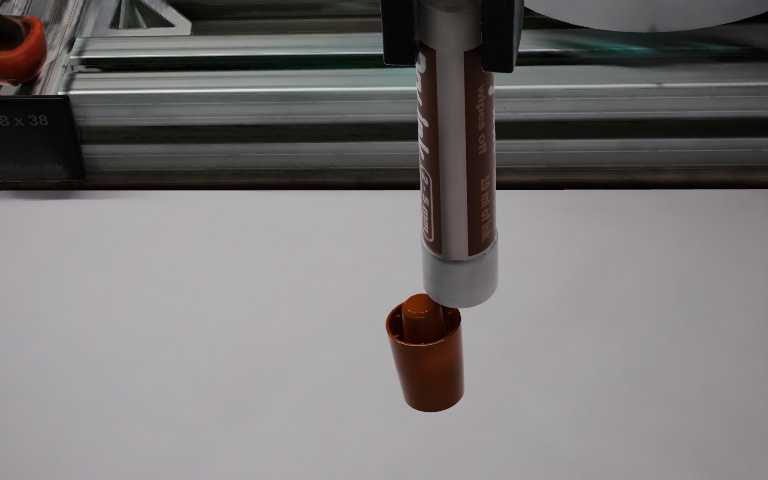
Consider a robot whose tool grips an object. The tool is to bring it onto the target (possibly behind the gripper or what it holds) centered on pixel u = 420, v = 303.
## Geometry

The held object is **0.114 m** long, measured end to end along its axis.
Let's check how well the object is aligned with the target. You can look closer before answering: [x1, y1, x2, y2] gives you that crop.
[350, 130, 570, 350]
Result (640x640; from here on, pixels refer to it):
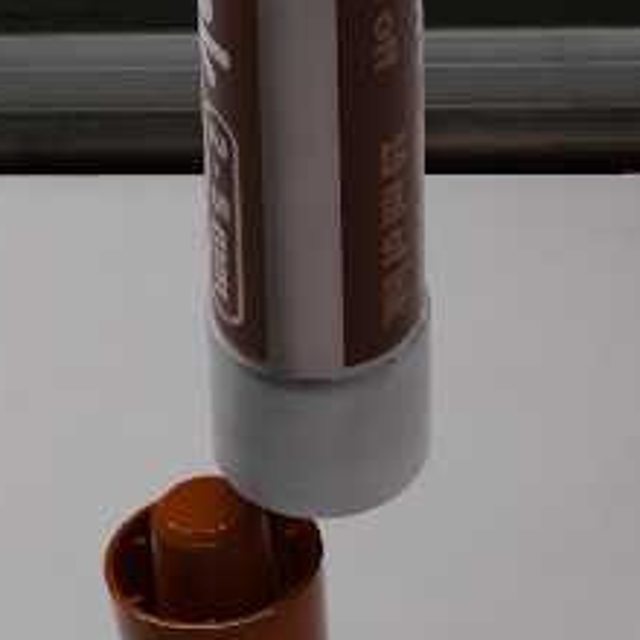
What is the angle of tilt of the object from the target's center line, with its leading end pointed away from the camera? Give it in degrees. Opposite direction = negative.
8
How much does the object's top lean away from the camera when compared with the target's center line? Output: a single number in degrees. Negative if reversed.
-8
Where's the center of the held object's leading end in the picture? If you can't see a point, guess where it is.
(321, 439)
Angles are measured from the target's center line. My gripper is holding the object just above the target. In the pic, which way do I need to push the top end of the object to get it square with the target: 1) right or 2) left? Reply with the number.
2
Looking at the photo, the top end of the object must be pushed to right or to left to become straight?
left
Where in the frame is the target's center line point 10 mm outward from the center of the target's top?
(191, 408)
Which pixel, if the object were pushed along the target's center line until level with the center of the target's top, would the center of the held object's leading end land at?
(325, 470)
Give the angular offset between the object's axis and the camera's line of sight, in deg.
43
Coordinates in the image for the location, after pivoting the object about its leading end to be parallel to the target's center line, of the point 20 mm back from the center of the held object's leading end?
(296, 246)
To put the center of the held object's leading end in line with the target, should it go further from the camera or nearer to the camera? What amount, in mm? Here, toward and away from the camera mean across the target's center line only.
2 mm nearer
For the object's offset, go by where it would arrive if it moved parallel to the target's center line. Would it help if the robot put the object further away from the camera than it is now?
No
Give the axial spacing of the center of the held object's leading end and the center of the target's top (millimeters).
3
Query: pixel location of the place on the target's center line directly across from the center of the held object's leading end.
(200, 472)
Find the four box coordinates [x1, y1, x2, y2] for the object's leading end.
[210, 359, 432, 521]
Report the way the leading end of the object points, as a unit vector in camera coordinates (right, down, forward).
[0.03, 0.69, 0.72]
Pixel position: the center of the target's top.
(205, 503)
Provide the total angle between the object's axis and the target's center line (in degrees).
9
